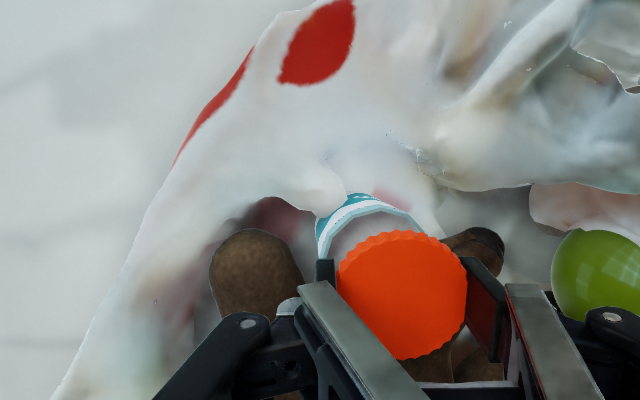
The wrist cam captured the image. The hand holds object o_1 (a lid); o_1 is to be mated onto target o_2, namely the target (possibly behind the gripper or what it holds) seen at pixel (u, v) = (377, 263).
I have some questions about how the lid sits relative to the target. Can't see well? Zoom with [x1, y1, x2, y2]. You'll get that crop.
[280, 170, 510, 400]
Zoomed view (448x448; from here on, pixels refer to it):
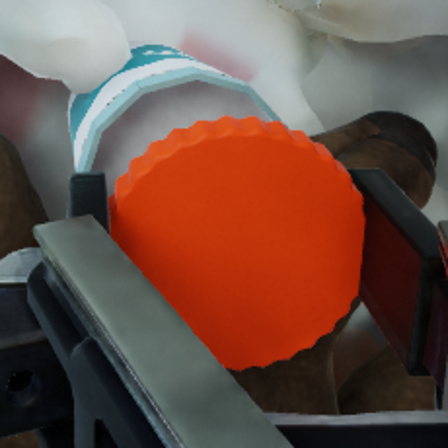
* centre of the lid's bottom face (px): (229, 236)
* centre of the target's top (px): (190, 181)
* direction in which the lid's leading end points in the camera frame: [-0.01, -0.28, 0.96]
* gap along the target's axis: 9.1 mm
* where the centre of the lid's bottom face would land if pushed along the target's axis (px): (215, 217)
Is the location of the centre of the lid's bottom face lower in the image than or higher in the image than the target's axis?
lower
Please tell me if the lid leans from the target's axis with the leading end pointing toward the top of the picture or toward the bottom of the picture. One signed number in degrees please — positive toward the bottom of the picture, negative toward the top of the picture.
-3.2
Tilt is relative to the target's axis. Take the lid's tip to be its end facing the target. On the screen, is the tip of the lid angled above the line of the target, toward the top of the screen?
Yes
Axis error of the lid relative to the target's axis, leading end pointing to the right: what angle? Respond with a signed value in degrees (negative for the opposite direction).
7.2
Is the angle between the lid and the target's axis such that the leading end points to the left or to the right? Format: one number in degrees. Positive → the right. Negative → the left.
7.2
